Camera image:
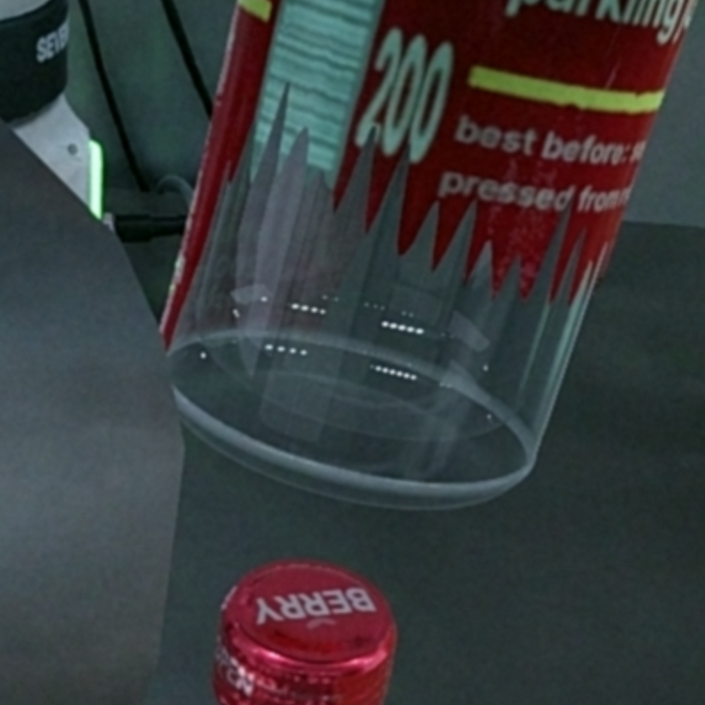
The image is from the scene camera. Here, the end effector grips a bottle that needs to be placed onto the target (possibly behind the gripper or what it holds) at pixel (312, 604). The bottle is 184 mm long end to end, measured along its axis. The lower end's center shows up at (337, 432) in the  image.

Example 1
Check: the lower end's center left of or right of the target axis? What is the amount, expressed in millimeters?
1 mm left
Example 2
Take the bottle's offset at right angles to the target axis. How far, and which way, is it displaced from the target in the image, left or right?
1 mm left
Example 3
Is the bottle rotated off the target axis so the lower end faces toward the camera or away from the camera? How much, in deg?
10° toward
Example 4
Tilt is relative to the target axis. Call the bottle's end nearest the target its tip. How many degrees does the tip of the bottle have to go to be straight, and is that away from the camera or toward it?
10°, away from the camera
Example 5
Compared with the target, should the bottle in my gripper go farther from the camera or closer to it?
It should go farther from the camera.
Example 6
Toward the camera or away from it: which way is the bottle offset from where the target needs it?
Toward
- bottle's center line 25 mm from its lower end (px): (387, 257)
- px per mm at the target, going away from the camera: 3.9
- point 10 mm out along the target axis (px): (322, 552)
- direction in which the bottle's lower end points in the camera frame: [-0.21, 0.83, 0.52]
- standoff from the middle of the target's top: 32 mm
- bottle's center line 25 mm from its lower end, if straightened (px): (368, 265)
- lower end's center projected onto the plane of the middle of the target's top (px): (303, 611)
